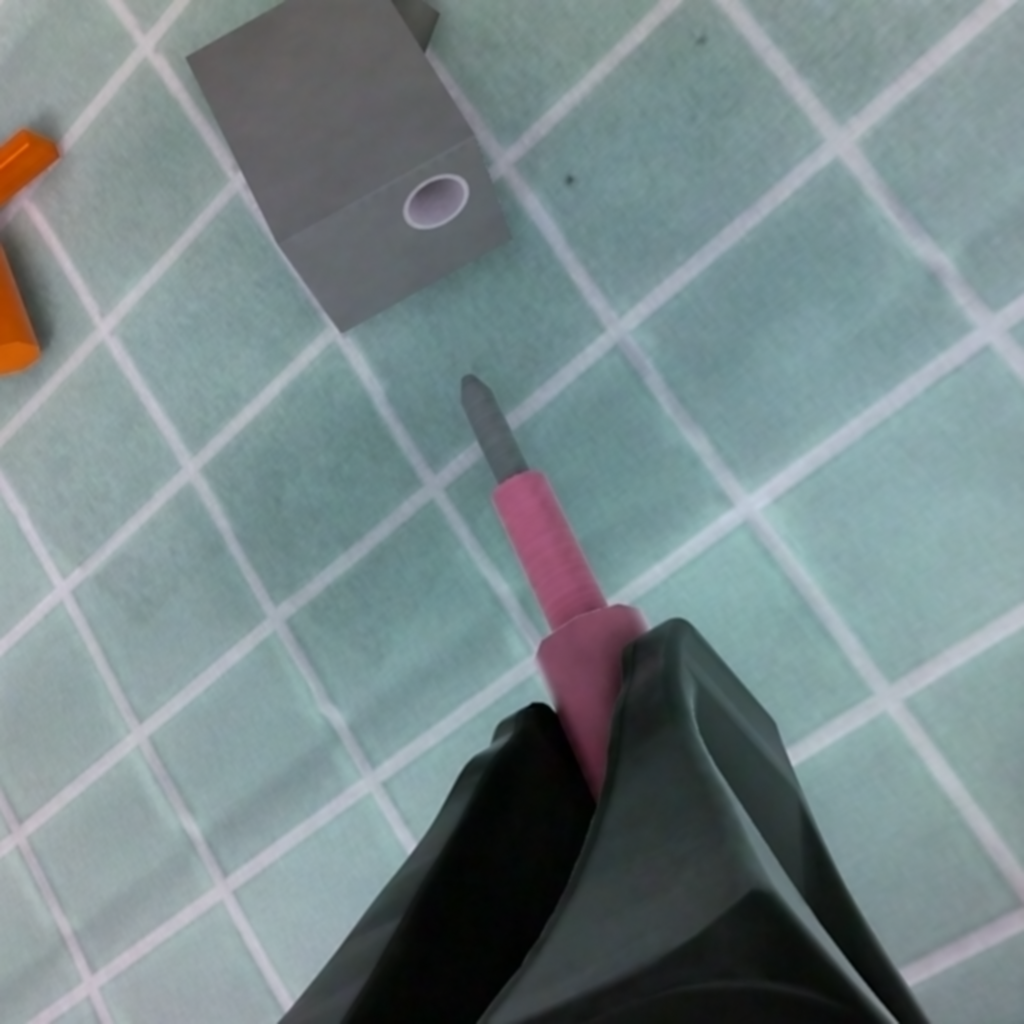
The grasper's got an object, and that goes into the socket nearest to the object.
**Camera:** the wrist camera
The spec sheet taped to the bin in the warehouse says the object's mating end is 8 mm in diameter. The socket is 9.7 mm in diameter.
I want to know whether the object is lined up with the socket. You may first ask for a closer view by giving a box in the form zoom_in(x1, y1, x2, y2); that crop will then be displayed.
zoom_in(200, 50, 790, 640)
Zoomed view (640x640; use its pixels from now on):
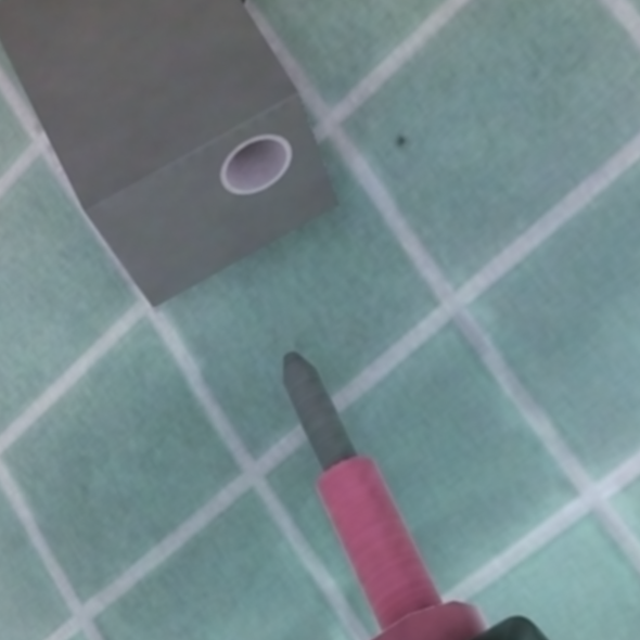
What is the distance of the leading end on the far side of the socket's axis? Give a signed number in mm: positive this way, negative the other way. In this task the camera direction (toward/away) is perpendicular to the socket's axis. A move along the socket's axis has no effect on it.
-6.1
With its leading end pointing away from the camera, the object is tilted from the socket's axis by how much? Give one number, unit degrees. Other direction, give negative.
2
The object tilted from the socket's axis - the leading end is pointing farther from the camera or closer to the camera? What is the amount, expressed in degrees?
2 degrees farther
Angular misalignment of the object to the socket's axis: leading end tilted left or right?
Right
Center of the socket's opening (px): [256, 165]
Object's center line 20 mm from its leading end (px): [347, 478]
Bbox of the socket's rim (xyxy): [226, 139, 286, 190]
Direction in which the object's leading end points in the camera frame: [-0.38, -0.82, 0.43]
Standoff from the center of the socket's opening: 34.5 mm
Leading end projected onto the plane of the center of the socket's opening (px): [188, 172]
